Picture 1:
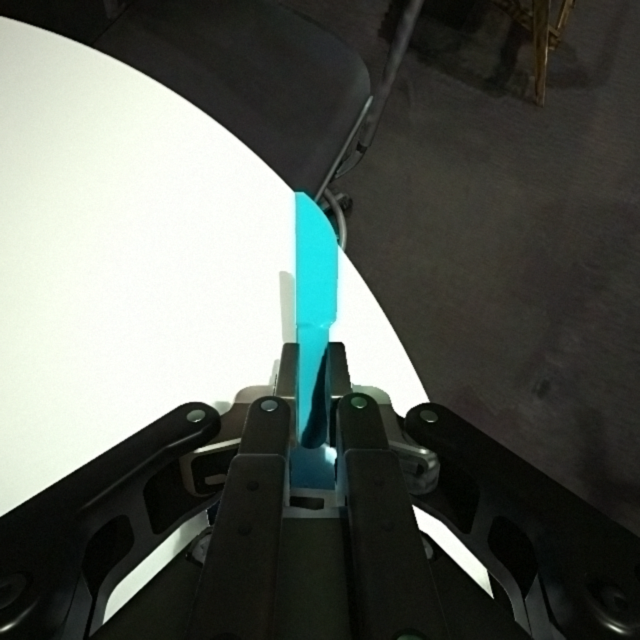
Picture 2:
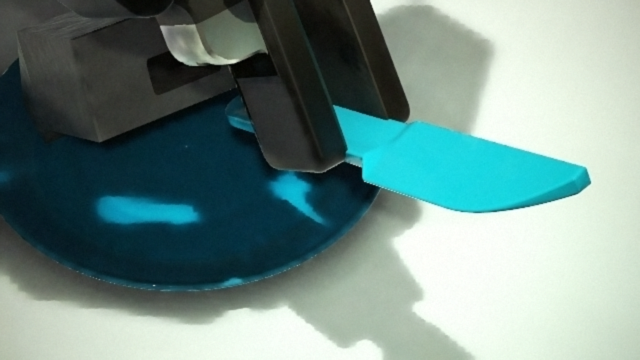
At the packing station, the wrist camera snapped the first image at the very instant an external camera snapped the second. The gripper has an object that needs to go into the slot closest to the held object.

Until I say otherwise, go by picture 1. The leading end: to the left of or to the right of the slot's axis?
Right
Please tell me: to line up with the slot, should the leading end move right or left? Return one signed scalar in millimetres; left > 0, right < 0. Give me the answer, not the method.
4
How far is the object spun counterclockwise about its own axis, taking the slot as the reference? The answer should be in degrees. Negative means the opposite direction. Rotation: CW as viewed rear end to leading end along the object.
11
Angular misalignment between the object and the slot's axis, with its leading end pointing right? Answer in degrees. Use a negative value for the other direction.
0
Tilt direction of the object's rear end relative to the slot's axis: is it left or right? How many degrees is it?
0°
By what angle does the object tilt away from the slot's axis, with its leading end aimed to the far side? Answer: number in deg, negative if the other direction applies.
-4
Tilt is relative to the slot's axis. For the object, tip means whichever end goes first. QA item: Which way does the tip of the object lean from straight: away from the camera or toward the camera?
The tip leans 4° toward the camera.
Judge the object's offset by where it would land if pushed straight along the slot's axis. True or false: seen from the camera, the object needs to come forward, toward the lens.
True
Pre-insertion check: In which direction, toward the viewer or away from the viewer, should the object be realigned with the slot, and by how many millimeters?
Toward the viewer, 5 mm
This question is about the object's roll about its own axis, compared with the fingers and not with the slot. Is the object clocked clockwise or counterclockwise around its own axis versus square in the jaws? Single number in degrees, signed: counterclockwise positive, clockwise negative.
6
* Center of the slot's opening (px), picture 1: (302, 504)
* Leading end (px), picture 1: (311, 447)
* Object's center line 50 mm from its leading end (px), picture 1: (312, 337)
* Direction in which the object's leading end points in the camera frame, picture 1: [-0.01, 0.97, 0.26]
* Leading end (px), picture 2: (238, 101)
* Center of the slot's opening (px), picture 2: (184, 65)
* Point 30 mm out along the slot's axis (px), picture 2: (253, 76)
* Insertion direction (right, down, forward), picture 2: [-0.56, -0.13, 0.82]
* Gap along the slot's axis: 27 mm
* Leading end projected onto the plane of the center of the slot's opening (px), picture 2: (177, 90)
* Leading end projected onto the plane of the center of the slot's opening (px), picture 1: (311, 496)
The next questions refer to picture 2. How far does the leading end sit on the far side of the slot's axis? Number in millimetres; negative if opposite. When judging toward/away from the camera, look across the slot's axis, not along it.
-1
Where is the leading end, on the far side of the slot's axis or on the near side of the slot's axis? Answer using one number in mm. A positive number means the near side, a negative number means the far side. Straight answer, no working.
1
